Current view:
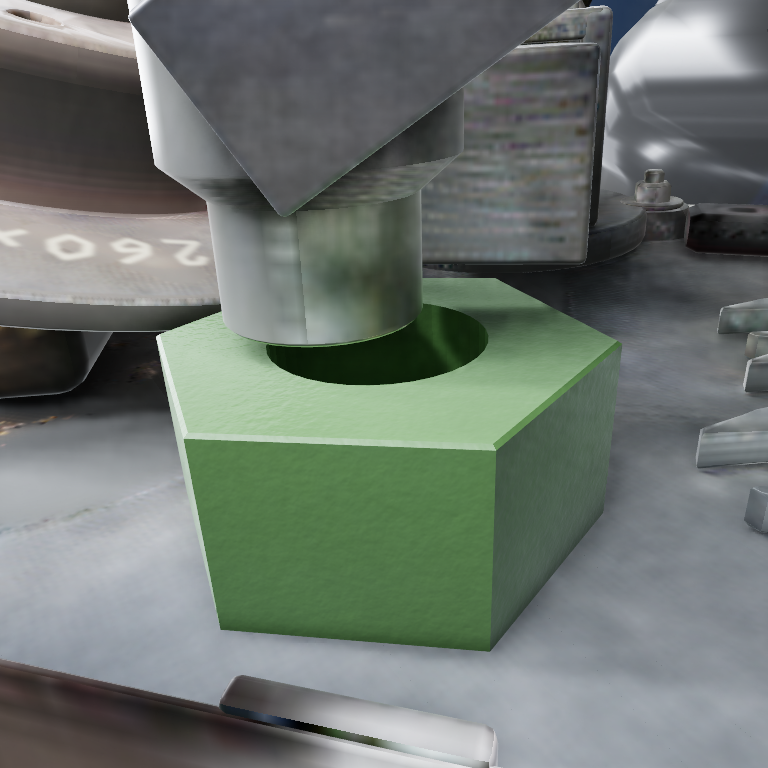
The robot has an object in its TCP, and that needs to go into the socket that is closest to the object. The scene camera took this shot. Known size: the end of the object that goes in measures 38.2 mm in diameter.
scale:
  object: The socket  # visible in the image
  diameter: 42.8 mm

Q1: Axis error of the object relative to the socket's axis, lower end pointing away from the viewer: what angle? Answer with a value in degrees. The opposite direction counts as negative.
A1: -1
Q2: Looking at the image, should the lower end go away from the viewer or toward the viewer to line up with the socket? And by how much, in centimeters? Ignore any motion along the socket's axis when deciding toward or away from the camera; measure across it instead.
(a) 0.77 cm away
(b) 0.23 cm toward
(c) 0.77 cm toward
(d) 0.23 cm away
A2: b
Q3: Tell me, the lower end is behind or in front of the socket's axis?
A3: behind
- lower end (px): x=324, y=312
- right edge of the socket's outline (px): x=486, y=330
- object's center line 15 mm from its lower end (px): x=318, y=235
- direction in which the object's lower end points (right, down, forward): [0.04, 0.91, 0.41]
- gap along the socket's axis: 0.49 cm
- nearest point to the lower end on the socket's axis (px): x=375, y=313
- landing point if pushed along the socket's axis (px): x=326, y=336
